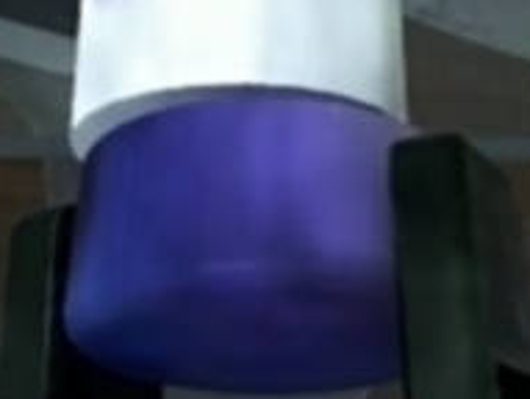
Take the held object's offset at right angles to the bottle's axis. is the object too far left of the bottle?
no
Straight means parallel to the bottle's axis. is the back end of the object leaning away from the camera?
no
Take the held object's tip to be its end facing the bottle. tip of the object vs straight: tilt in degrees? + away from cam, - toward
+5.2°
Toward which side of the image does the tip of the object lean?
Right
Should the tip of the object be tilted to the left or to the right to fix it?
The tip should be tilted to the left.
